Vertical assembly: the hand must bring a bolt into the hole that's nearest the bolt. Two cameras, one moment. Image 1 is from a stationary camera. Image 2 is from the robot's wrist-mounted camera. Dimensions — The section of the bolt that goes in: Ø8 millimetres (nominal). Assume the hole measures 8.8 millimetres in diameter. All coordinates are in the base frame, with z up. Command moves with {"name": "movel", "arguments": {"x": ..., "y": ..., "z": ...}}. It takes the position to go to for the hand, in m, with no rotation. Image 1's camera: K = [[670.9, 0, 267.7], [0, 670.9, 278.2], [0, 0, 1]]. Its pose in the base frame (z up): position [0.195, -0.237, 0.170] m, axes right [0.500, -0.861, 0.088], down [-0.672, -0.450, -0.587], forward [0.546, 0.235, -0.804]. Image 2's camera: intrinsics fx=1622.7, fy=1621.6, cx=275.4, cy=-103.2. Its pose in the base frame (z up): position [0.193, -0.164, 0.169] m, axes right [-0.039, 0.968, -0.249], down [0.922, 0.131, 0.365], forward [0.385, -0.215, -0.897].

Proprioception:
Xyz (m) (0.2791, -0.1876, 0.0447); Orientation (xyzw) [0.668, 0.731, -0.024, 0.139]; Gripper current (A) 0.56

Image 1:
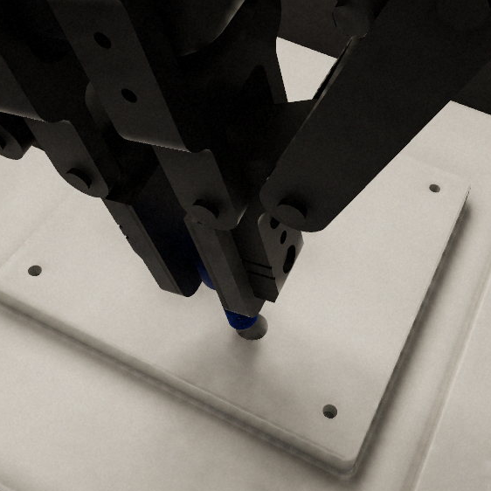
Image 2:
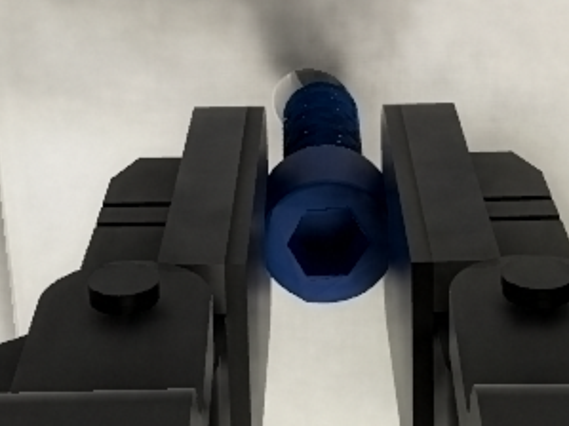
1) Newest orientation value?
[0.668, 0.731, -0.024, 0.139]

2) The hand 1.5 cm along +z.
{"name": "movel", "arguments": {"x": 0.2791, "y": -0.1876, "z": 0.0597}}

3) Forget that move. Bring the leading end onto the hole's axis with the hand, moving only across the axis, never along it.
{"name": "movel", "arguments": {"x": 0.2810, "y": -0.1895, "z": 0.0447}}
